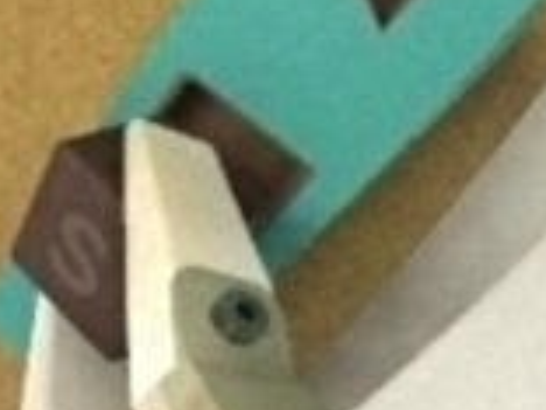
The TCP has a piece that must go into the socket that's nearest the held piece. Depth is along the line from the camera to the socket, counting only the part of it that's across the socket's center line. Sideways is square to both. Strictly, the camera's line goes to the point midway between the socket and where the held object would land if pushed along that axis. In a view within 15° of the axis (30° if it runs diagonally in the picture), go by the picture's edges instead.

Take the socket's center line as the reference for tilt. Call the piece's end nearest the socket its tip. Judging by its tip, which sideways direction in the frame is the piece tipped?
Right
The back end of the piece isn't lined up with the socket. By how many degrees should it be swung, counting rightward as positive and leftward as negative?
+19°
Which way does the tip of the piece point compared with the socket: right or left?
Right
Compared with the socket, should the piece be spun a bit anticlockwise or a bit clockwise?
clockwise
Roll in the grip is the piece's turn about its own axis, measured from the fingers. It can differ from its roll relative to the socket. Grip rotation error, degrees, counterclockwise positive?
+7°
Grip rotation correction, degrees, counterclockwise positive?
-7°
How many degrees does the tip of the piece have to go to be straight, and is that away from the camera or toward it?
6°, toward the camera
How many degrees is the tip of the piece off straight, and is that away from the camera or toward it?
6°, away from the camera
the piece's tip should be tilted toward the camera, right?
yes
